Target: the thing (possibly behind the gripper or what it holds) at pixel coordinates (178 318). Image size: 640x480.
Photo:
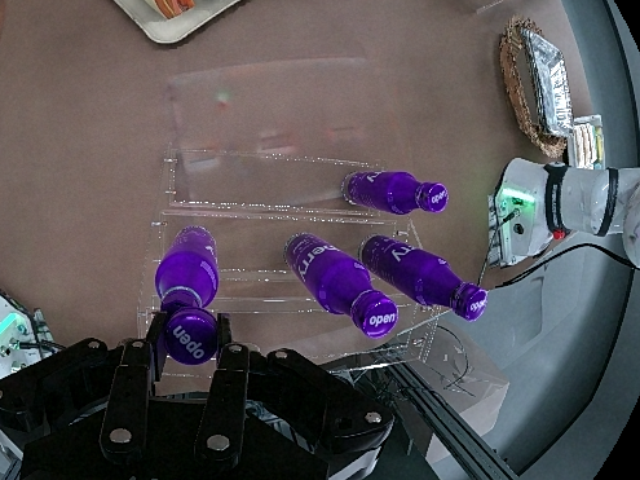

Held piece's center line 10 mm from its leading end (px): x=191, y=336
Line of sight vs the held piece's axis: 17 degrees
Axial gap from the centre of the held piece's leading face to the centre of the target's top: 7.7 mm
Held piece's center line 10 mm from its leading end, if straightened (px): x=192, y=340
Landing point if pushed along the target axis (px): x=193, y=325

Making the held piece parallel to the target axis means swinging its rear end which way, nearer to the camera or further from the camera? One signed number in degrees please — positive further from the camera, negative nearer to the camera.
12

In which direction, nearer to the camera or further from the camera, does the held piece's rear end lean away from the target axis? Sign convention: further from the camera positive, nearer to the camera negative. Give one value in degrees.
-12

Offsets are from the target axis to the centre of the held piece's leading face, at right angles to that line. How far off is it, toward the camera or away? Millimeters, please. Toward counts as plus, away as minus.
-2.3 mm

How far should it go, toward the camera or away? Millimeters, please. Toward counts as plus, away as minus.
+2.3 mm

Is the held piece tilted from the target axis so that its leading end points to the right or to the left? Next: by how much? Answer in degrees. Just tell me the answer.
3 degrees right

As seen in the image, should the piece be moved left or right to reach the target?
Left
